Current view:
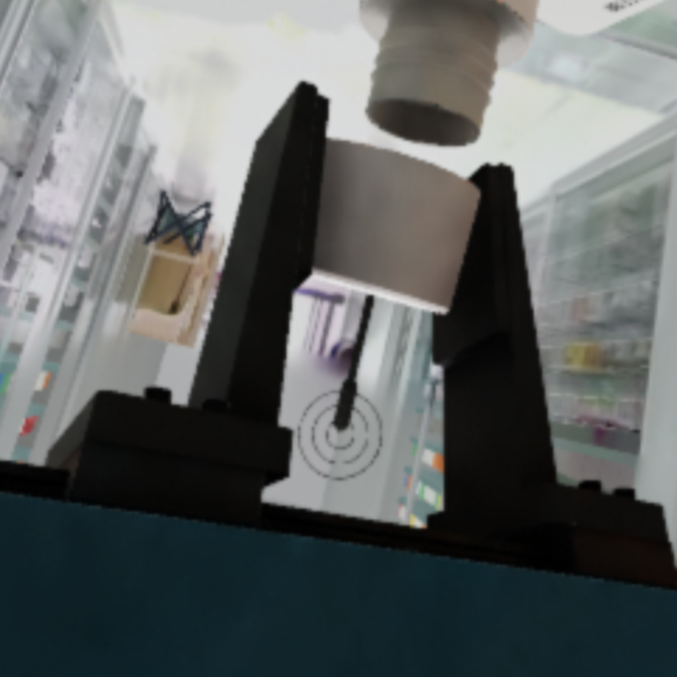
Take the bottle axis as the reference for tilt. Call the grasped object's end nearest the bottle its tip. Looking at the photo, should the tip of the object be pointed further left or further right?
It should be pointed further left.
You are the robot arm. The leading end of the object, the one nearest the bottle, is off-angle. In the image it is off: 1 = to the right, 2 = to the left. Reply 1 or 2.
1
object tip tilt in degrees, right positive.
3.0
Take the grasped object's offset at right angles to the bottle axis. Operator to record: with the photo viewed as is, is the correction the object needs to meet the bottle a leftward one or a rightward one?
Rightward
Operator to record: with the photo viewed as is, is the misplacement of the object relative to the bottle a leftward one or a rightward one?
Leftward
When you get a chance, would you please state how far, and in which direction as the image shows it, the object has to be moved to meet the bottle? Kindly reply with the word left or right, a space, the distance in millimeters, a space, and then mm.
right 4.7 mm
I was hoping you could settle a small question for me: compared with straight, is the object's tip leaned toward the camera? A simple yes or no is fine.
Yes
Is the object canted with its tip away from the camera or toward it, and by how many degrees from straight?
Tip toward the camera, 6.7°
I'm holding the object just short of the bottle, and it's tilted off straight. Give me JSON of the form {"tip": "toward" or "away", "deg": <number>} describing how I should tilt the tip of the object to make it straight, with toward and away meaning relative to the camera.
{"tip": "away", "deg": 6.7}
